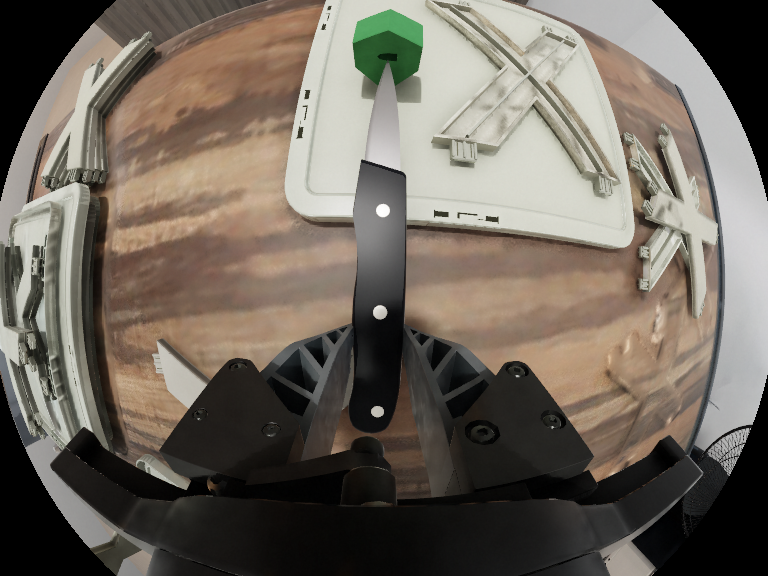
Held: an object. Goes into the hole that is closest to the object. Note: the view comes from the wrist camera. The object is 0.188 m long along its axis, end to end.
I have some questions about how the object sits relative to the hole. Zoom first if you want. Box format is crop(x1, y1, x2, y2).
crop(340, 10, 440, 110)
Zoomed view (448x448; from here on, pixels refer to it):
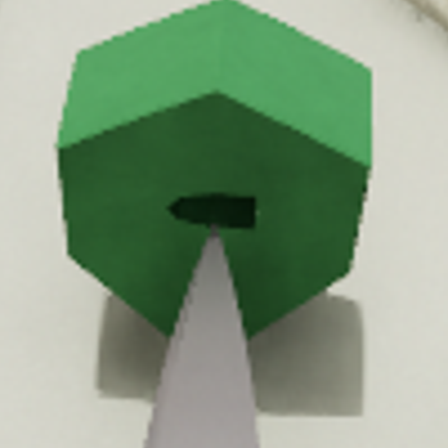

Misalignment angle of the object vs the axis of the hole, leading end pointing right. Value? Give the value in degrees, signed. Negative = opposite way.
-1

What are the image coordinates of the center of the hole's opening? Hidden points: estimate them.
(210, 210)

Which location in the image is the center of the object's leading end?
(214, 226)

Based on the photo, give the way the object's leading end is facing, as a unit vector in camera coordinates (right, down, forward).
[0.05, -1.00, -0.04]

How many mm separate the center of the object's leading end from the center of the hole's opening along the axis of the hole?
0 mm

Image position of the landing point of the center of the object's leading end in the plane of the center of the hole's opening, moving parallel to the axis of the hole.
(214, 223)

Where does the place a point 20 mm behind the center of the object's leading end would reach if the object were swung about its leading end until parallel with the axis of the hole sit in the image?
(203, 339)

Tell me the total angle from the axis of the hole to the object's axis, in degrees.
1
